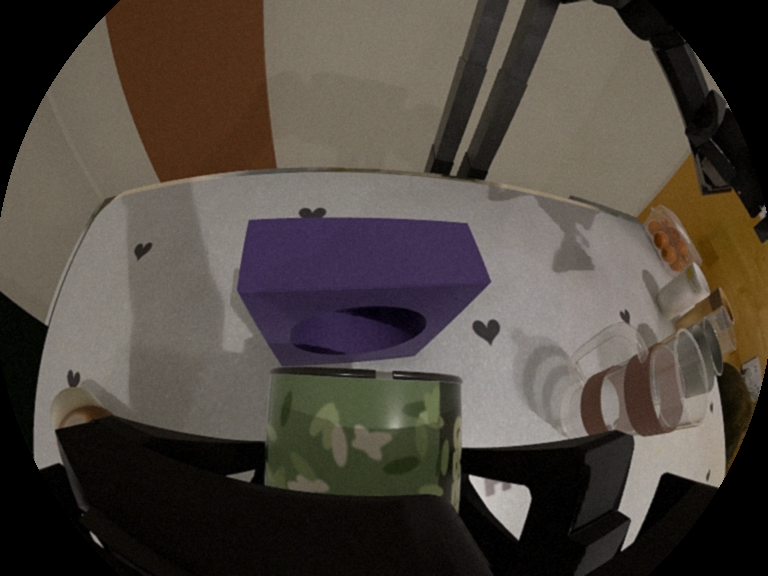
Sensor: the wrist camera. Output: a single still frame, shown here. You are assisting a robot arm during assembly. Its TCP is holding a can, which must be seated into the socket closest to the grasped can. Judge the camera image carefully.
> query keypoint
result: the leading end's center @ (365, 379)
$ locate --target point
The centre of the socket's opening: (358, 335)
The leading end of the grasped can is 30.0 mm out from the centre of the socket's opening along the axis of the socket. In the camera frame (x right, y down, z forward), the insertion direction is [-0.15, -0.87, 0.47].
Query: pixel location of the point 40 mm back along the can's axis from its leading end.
(362, 478)

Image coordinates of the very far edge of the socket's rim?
(360, 353)

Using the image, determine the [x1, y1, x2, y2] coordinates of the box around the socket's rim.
[288, 306, 426, 354]

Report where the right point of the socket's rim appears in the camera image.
(425, 327)

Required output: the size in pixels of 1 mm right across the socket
1.8

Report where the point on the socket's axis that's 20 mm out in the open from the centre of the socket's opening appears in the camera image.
(362, 371)

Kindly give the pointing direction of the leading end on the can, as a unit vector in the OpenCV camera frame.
[0.03, -0.91, 0.41]

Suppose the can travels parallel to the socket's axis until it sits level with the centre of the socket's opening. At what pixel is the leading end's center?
(356, 310)

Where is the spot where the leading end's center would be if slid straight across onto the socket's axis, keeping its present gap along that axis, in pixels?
(365, 390)

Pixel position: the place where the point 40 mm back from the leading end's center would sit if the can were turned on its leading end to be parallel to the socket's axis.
(381, 479)

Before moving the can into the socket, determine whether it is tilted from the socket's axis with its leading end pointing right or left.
Right

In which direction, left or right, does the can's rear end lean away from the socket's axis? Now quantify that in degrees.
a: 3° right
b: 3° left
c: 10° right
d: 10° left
d

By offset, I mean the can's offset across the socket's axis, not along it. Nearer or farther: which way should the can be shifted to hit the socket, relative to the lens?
Farther

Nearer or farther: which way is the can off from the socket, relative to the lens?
Nearer

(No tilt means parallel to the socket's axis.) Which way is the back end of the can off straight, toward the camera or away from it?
Away from the camera, by 5°.

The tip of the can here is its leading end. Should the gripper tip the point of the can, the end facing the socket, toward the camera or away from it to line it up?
Away from it
